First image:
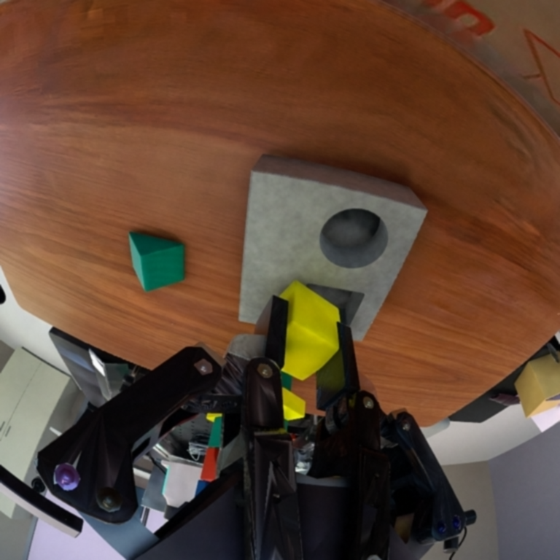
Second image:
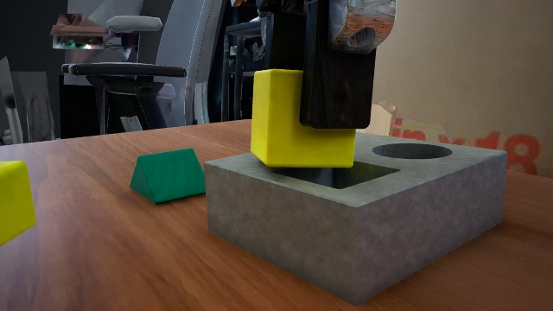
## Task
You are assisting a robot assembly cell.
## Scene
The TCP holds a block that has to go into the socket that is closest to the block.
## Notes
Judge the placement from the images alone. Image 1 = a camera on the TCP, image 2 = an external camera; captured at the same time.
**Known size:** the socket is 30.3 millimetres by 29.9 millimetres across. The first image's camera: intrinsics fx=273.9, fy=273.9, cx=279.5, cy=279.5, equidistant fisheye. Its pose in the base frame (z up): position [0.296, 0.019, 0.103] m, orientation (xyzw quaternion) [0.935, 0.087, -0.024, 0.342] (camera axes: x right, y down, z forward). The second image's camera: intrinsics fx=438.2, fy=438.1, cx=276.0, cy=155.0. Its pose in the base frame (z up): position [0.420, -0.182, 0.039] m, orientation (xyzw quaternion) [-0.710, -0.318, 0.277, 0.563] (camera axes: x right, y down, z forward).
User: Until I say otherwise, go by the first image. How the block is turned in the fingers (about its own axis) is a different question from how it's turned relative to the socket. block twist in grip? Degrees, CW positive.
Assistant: +10.4°
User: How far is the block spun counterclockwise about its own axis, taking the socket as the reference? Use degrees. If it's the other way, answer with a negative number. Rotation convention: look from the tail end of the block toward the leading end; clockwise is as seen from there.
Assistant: -27.4
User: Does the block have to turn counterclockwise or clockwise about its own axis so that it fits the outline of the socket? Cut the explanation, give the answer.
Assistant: Counterclockwise
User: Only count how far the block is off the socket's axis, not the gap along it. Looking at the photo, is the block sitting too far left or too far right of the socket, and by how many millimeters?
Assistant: Too far left, 15 mm
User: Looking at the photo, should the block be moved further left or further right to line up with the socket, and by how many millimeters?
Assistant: Further right, 15 mm
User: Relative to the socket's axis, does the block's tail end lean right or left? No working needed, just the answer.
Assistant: Right
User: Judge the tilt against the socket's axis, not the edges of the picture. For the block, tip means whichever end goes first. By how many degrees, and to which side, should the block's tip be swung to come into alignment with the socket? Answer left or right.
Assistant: 1.8 degrees, right
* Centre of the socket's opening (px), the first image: (328, 309)
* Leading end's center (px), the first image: (299, 311)
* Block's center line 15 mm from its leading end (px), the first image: (298, 331)
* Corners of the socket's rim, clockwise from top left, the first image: (306, 282), (365, 293), (346, 332), (295, 323)
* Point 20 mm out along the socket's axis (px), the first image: (329, 340)
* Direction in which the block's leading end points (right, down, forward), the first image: [0.08, -0.55, 0.83]
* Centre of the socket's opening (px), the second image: (335, 171)
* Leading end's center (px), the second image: (298, 160)
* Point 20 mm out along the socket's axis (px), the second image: (335, 109)
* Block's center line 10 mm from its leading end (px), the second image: (300, 131)
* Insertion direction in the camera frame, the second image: [0.03, 0.98, 0.21]
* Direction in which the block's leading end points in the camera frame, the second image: [-0.05, 0.99, 0.15]
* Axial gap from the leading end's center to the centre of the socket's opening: 2 mm
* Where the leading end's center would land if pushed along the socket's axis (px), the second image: (298, 165)
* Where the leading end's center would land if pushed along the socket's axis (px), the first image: (299, 308)
